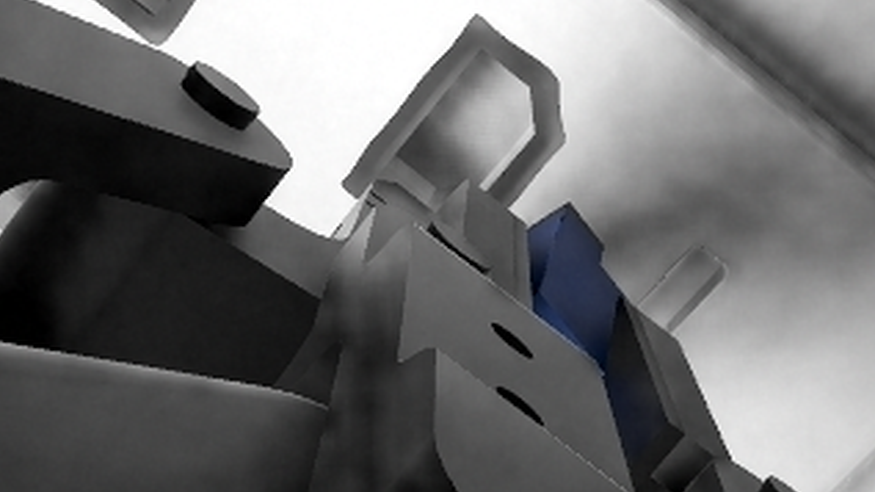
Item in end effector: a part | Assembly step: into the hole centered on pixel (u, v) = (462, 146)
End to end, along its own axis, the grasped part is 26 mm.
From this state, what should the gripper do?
Swing the part's rear end 7 degrees toward the viewer, pivoting on its leading end. Shift the part 10.9 mm to the left and 8.3 mm toward the viewer. Then slide it straight in.
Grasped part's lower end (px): x=528, y=272
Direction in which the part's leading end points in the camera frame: [0.20, -0.40, 0.89]
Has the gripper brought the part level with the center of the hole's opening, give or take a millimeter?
No
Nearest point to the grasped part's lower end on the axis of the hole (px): x=454, y=161
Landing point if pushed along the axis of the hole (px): x=533, y=254
